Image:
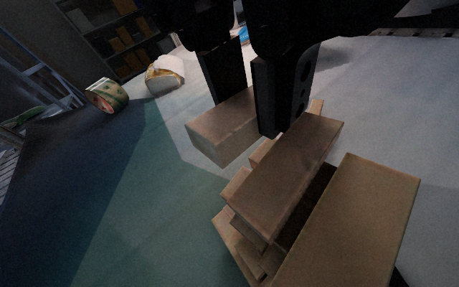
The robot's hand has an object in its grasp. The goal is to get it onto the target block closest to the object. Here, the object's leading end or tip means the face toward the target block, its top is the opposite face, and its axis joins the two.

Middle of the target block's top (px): (289,159)
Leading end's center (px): (255,120)
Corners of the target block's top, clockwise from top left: (300,109), (346,121), (269,243), (224,202)
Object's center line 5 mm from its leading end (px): (255,112)
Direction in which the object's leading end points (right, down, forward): [0.14, 0.72, 0.68]
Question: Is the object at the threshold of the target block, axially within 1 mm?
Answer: No
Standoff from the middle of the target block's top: 10.2 mm
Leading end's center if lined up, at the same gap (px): (289,147)
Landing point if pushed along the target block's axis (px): (257,131)
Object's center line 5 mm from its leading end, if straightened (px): (254,113)
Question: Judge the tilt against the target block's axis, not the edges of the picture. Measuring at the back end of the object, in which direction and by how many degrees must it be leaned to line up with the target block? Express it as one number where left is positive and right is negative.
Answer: +7°
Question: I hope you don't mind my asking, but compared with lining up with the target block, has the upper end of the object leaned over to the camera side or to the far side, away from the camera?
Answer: Far side
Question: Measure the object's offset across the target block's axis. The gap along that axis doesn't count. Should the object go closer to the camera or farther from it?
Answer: Closer
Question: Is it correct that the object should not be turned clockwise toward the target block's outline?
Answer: Yes
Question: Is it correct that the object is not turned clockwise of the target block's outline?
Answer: No
